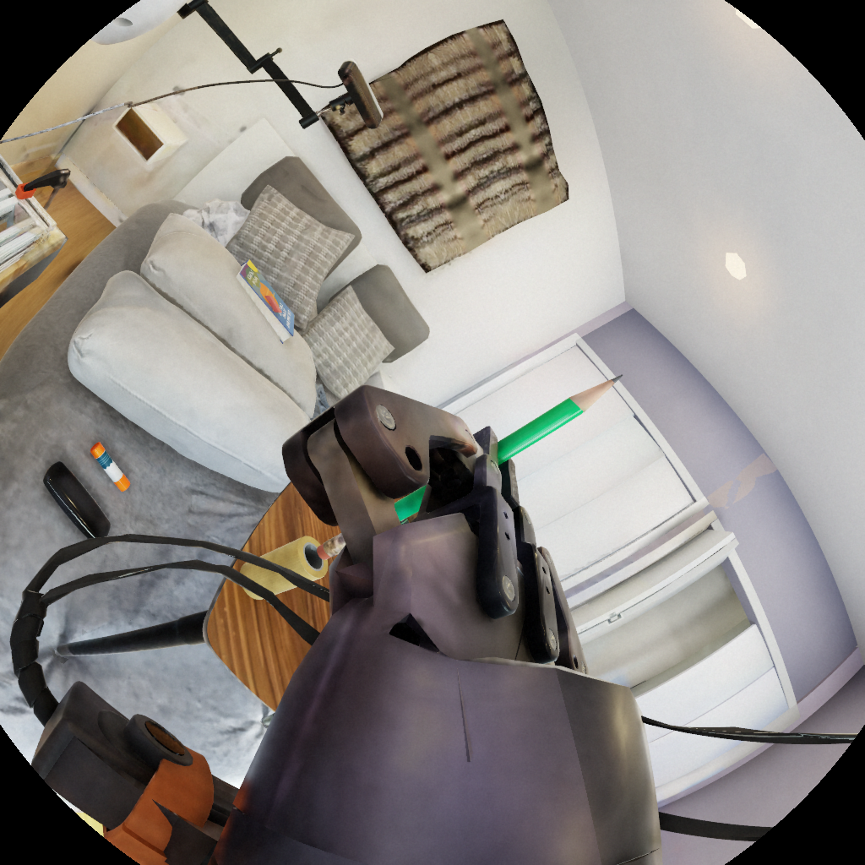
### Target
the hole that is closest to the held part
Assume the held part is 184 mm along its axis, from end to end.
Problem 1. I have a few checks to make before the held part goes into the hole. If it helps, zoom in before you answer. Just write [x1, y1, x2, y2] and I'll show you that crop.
[290, 500, 390, 600]
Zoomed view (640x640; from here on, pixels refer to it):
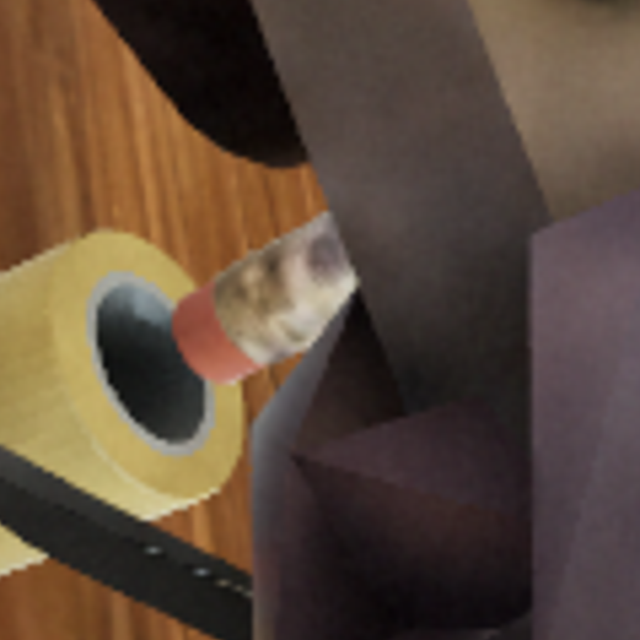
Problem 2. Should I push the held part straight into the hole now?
No. Tilt the held part's back end 4° down in the image and 3° away from the camera, pivoting on its leading end. Then push it straight in.
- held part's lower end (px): [201, 343]
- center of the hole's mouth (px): [151, 363]
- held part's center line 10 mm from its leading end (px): [277, 301]
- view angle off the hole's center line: 53°
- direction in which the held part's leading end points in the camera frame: [-0.82, 0.53, 0.23]
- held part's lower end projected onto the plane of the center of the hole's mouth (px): [152, 364]
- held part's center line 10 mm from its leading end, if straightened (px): [285, 307]
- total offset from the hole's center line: 0.2 mm
